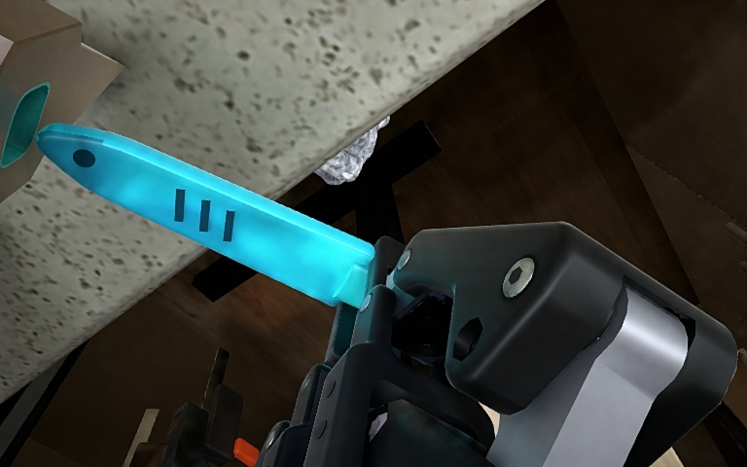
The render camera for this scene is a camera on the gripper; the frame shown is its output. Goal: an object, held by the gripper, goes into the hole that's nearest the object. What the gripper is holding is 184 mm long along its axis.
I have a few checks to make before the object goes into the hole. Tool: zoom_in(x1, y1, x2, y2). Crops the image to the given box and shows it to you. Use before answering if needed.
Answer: zoom_in(0, 10, 300, 310)
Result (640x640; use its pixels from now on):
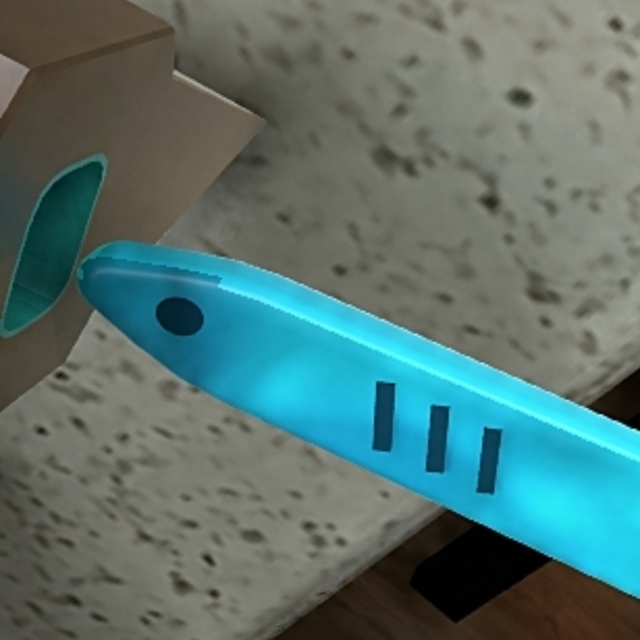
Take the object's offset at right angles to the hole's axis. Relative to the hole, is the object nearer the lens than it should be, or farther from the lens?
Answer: Farther
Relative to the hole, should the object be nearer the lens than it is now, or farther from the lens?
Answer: Nearer
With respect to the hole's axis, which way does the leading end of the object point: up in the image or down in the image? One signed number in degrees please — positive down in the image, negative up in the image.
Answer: 1
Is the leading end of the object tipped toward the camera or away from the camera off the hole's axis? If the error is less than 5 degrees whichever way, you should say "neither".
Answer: neither
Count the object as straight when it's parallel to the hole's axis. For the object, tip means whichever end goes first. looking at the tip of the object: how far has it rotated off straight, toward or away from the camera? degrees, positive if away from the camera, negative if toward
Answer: -2°
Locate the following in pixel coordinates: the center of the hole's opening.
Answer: (53, 246)
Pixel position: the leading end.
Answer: (85, 261)
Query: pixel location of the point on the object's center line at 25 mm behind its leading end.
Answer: (301, 362)
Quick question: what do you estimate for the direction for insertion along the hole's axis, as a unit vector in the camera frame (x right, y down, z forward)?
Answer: [-0.83, -0.44, -0.33]
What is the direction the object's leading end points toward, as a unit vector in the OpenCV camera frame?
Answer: [-0.83, -0.43, -0.37]
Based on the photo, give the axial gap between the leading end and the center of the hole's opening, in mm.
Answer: 2.8 mm
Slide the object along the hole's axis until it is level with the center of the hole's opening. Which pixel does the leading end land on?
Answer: (59, 249)
